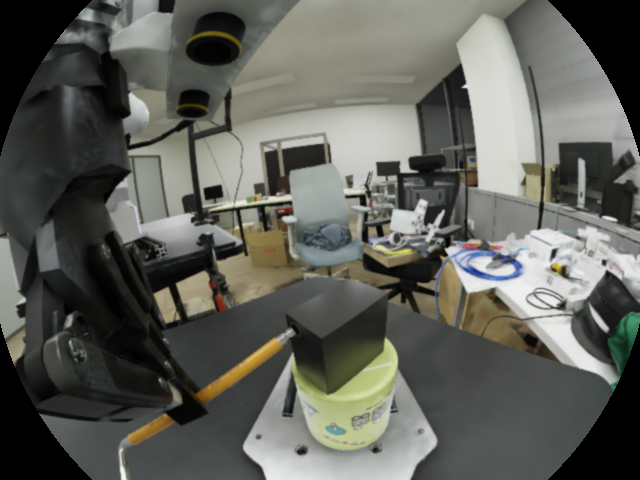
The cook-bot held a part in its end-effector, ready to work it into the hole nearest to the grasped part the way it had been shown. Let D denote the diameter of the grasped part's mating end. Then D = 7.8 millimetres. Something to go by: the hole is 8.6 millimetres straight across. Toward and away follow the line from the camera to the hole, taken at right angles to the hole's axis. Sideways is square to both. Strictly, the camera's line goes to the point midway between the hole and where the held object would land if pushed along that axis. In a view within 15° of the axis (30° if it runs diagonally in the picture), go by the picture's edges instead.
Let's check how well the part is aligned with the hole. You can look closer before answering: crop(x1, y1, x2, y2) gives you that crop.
crop(220, 280, 320, 380)
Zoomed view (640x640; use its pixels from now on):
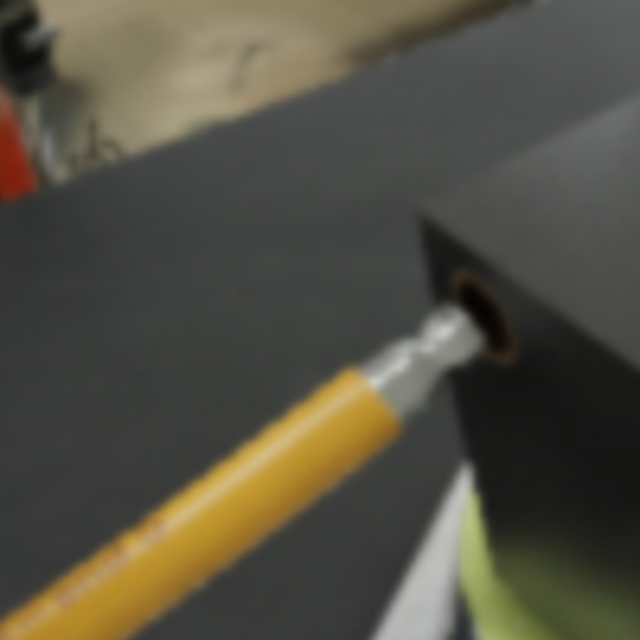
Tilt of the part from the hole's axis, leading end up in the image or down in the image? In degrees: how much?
10.2° up
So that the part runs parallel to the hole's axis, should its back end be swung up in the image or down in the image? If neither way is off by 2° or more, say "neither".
Up
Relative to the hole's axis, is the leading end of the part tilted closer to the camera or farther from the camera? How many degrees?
14.9° closer
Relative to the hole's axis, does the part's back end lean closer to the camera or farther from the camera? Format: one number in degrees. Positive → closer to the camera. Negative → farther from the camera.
-14.9
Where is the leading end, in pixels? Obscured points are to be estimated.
(471,324)
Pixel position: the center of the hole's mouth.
(483,317)
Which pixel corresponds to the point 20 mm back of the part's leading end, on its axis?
(307,453)
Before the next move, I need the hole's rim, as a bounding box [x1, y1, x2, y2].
[457, 279, 509, 356]
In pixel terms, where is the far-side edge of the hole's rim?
(468,325)
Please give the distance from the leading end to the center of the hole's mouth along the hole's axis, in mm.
2
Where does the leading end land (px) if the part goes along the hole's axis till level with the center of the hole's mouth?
(489,315)
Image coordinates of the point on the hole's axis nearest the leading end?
(465,327)
